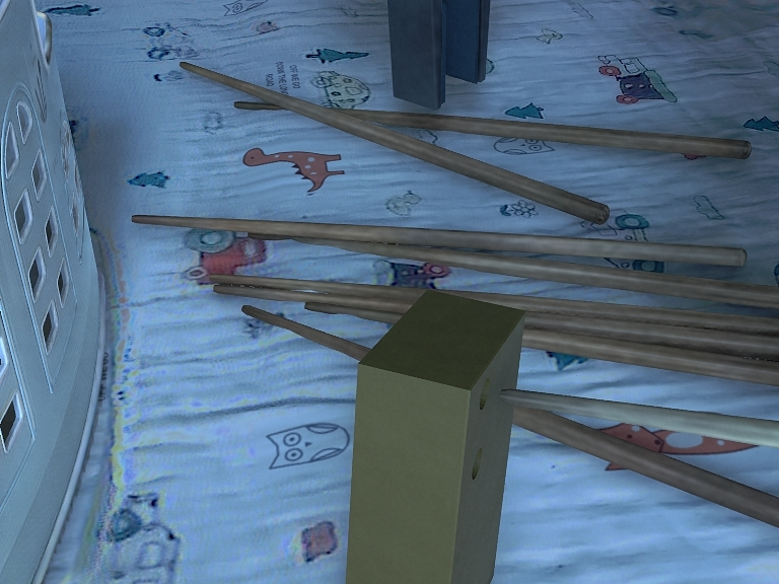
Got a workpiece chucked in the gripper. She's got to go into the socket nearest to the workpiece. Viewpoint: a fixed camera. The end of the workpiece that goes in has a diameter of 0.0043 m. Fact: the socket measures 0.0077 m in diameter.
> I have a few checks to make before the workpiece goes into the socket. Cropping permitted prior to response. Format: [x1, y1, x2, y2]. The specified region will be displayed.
[450, 300, 620, 470]
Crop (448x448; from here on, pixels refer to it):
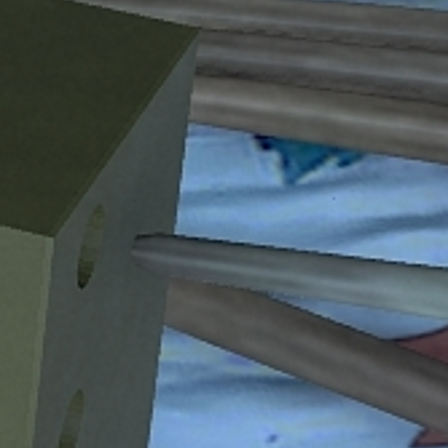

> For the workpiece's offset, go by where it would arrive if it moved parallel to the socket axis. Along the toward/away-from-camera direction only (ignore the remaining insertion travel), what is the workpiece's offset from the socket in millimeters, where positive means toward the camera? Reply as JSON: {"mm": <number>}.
{"mm": -3.3}

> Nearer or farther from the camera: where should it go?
nearer

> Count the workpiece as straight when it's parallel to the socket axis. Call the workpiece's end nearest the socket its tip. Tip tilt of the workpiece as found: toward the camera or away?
As found, the tip is tilted 5° away from the camera.

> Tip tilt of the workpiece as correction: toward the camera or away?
As correction, the tip should be tilted 5° toward the camera.
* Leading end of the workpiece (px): (135, 250)
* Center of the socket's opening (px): (90, 246)
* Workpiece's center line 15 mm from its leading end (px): (302, 273)
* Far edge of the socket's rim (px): (99, 248)
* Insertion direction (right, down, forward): [-0.93, -0.20, 0.31]
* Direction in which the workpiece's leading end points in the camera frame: [-0.92, -0.10, 0.39]
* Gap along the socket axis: 3.3 mm
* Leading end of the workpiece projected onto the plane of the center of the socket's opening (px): (100, 241)
